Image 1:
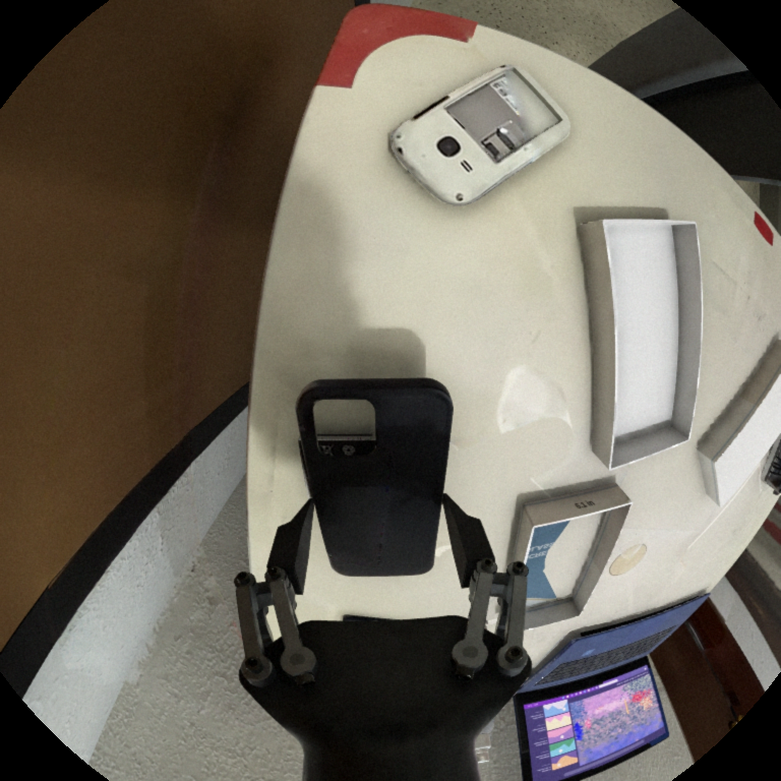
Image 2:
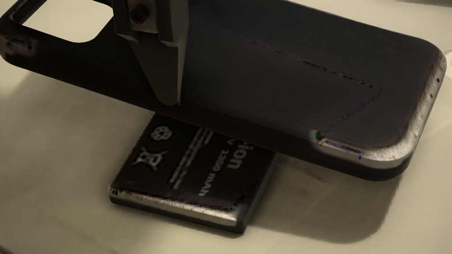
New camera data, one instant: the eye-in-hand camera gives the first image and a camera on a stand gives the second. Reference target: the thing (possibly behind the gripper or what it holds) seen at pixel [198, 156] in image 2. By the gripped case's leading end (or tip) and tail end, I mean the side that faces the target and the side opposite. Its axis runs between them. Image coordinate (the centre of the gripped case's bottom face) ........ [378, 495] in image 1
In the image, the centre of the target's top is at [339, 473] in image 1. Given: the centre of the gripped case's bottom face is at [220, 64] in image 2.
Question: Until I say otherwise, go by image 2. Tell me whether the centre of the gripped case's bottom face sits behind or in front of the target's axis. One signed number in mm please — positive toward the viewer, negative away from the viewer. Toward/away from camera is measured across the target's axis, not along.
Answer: -24.3

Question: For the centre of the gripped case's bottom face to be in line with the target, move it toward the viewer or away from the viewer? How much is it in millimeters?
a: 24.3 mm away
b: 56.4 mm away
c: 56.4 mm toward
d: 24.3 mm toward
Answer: d

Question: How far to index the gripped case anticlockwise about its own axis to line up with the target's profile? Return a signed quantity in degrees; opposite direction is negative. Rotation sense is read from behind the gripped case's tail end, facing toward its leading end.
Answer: 0

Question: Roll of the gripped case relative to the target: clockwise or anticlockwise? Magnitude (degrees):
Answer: 0°

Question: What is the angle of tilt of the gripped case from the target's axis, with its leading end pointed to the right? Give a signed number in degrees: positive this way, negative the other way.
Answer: -9

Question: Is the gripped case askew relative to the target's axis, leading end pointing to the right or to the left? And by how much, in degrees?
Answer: 9° left

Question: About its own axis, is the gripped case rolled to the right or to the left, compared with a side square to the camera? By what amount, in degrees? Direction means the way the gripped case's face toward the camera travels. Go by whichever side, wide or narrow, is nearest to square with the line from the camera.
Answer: 17° left

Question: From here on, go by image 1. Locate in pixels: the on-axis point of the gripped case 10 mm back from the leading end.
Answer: [378, 508]

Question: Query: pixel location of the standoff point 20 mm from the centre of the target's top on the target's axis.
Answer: [334, 492]

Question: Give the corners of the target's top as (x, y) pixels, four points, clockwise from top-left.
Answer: [296, 438], [377, 438], [380, 505], [308, 503]

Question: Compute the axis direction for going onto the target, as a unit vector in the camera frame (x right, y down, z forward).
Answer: [0.02, -0.35, 0.94]

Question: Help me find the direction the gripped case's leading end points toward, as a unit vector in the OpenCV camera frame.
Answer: [-0.04, -0.48, 0.88]

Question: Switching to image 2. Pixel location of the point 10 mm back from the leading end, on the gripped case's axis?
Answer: [222, 43]

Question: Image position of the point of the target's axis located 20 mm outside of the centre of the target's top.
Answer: [194, 116]

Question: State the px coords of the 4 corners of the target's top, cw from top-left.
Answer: [161, 99], [288, 125], [242, 222], [104, 189]

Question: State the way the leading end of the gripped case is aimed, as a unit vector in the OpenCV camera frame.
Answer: [-0.09, 0.74, 0.67]

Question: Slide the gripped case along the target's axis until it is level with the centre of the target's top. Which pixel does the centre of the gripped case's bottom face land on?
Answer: [224, 110]

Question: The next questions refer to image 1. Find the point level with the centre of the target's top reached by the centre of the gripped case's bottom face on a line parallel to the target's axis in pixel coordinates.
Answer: [380, 474]
